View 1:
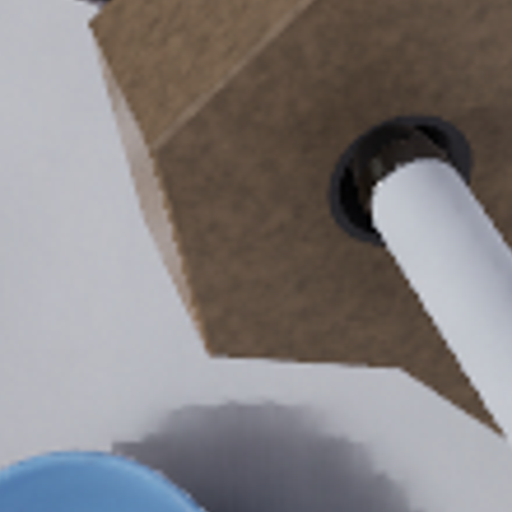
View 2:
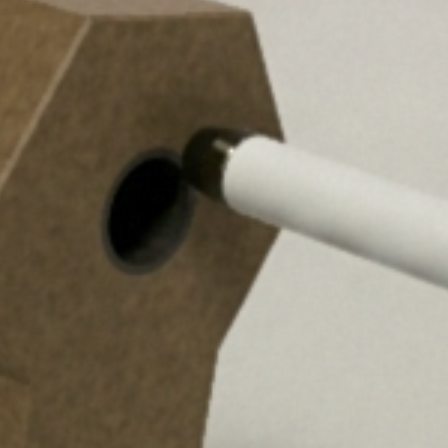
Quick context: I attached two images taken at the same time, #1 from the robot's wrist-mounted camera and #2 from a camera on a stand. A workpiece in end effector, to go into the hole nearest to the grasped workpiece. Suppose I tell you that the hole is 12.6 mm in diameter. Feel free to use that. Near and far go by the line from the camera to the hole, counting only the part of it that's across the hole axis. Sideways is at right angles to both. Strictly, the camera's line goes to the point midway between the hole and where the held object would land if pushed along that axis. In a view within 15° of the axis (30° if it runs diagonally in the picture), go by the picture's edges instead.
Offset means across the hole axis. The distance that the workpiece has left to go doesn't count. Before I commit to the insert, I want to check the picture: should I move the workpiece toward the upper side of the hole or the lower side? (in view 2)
Move it toward the lower side in the picture.
